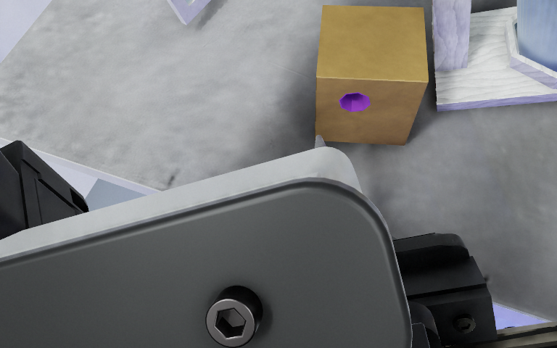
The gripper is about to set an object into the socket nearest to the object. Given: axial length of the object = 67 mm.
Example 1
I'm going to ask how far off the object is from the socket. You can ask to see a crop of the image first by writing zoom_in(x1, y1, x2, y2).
zoom_in(250, 40, 420, 210)
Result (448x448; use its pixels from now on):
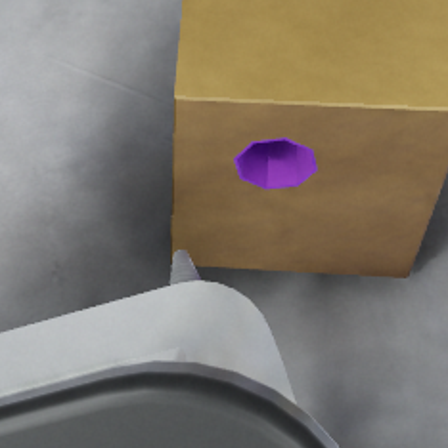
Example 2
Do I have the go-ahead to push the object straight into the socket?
No. Swing the object's tail end 12° to the left and 3° further from the camera, pivoting on its leading end. Shift the object 19 mm to the right and 6 mm further from the camera. Then slide it straight in.
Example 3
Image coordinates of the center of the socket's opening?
[275, 164]
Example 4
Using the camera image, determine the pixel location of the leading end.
[180, 252]
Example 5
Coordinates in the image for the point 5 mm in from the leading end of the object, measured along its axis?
[183, 272]
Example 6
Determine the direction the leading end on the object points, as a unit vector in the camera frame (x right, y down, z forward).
[-0.09, -0.85, 0.52]
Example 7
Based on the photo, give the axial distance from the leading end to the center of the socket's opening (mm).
27
